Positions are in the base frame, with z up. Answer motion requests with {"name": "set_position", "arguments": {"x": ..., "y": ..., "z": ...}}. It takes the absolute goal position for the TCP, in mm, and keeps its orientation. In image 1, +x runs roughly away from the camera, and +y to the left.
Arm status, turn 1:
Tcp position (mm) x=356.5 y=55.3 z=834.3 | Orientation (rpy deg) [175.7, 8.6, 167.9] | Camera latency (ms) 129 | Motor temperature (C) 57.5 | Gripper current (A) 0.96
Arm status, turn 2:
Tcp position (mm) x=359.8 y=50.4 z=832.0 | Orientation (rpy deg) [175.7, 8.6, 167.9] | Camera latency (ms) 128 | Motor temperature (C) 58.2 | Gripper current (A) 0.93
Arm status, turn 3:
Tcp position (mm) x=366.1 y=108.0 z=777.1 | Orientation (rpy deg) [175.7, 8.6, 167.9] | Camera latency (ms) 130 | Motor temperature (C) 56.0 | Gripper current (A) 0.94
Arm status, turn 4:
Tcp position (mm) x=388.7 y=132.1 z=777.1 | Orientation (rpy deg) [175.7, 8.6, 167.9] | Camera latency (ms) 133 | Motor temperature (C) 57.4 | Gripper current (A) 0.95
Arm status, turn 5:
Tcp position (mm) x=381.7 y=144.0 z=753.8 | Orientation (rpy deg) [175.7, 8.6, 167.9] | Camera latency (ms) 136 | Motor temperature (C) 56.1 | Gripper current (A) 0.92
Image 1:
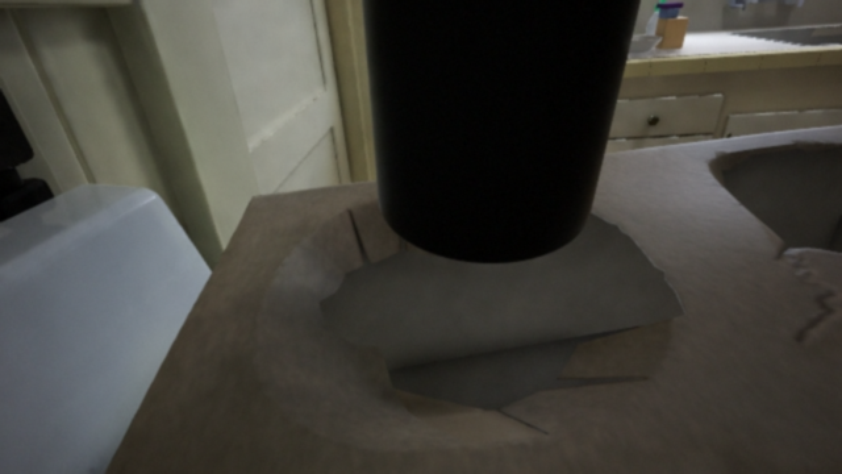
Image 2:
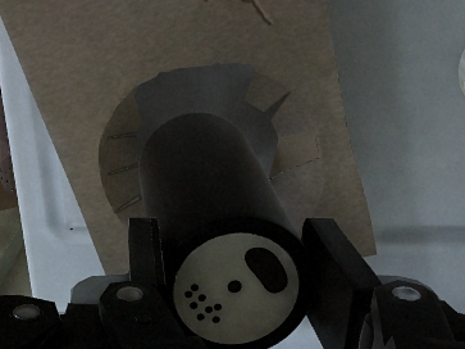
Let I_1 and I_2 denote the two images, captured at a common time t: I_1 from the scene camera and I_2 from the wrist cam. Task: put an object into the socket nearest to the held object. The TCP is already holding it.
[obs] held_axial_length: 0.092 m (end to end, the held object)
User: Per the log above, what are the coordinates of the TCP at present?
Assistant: x=381.7 y=144.0 z=753.8
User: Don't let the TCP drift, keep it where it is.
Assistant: {"name": "set_position", "arguments": {"x": 381.7, "y": 144.0, "z": 753.8}}
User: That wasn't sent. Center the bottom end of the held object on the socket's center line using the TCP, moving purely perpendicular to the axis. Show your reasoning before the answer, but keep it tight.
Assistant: Now at x=381.7 y=144.0 z=753.8
Move by x=-3.9 y=6.2 z=0.0
x: 381.7 - 3.9 = 377.8
y: 144.0 + 6.2 = 150.2
z: 753.8 + 0.0 = 753.8
So: {"name": "set_position", "arguments": {"x": 377.8, "y": 150.2, "z": 753.8}}
